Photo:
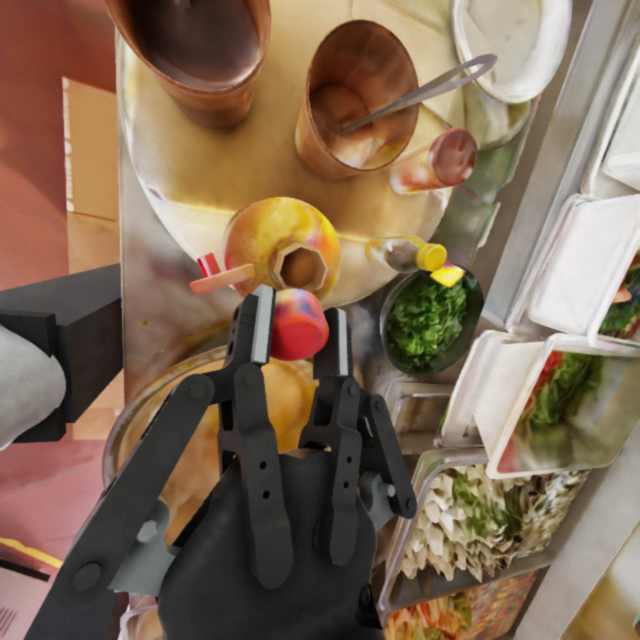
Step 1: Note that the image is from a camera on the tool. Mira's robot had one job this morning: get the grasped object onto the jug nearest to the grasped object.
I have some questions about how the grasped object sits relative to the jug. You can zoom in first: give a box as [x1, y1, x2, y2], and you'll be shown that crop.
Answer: [210, 180, 390, 360]
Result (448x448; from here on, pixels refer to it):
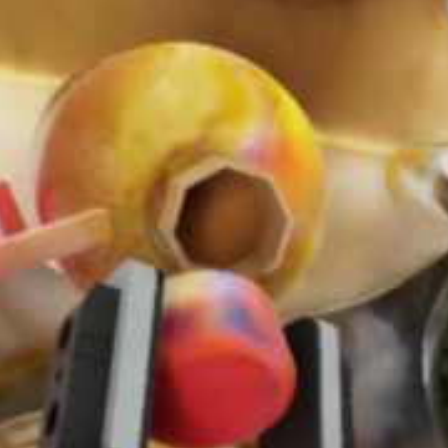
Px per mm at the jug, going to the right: 4.2
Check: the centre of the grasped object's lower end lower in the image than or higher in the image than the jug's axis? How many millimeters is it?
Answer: Lower, 21.6 mm
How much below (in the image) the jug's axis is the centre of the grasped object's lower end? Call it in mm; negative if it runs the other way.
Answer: 21.6
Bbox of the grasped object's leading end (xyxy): [117, 267, 274, 384]
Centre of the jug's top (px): (232, 227)
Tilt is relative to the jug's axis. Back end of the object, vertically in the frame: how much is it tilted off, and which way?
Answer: 26°, down
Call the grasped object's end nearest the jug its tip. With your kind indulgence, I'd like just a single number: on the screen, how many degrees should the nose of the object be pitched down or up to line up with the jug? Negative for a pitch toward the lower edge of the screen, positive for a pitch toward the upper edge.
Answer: -26°
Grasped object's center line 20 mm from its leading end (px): (213, 396)
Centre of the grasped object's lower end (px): (198, 330)
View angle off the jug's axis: 14°
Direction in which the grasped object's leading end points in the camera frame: [-0.24, -0.69, 0.68]
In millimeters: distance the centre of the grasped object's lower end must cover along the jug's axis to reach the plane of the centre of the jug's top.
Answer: Can't tell exactly from nearly end-on: probably 0 to 16 mm. A side view would settle it.
